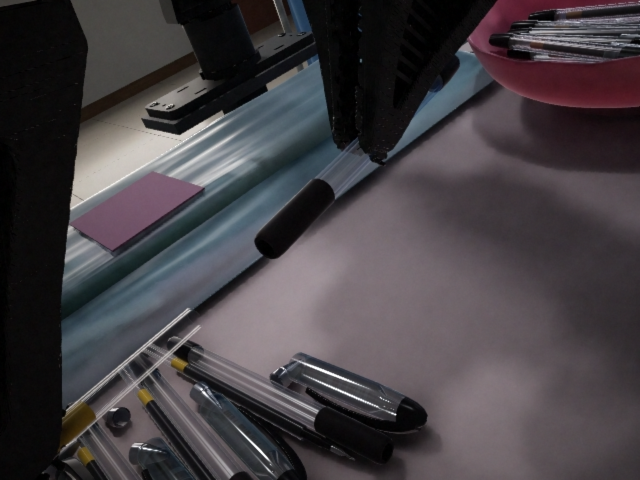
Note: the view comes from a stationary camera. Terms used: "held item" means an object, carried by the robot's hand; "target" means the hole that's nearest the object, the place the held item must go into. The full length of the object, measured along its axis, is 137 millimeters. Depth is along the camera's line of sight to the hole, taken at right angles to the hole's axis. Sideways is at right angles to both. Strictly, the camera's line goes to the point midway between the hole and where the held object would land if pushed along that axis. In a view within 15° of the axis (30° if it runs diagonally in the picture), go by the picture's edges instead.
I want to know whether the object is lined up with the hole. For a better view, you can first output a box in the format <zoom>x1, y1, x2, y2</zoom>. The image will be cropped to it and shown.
<zoom>50, 170, 360, 480</zoom>
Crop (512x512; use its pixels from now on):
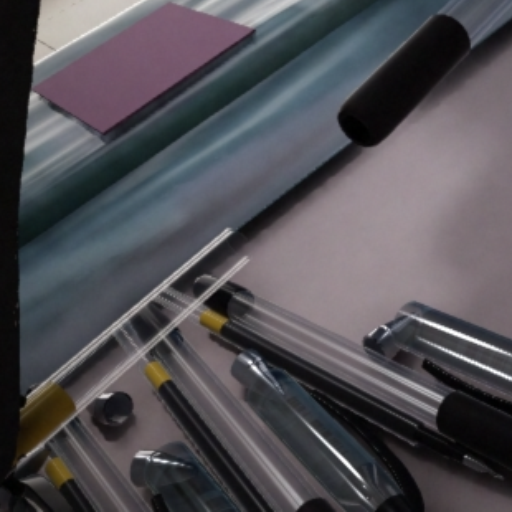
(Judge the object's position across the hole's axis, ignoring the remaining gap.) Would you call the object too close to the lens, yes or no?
Yes
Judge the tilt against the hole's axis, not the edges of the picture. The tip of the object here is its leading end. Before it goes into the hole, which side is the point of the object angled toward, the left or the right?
It's angled toward the right.
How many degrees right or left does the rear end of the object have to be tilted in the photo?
6° right.
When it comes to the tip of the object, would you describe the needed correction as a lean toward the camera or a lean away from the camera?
Toward
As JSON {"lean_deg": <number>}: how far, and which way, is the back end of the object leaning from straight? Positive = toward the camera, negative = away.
{"lean_deg": 10}
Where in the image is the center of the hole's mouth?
(356, 128)
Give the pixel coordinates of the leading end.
(239, 243)
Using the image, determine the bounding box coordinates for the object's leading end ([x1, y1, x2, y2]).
[224, 228, 253, 259]
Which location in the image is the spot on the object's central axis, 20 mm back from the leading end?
(132, 335)
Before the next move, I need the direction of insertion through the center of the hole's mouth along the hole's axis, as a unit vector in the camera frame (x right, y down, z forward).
[0.53, -0.64, 0.55]
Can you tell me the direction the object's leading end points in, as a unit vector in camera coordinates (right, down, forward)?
[0.53, -0.49, 0.69]
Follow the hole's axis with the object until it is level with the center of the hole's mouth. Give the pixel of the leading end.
(355, 116)
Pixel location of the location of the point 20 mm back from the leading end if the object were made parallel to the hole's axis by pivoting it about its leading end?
(139, 353)
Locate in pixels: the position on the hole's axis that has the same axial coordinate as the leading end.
(242, 255)
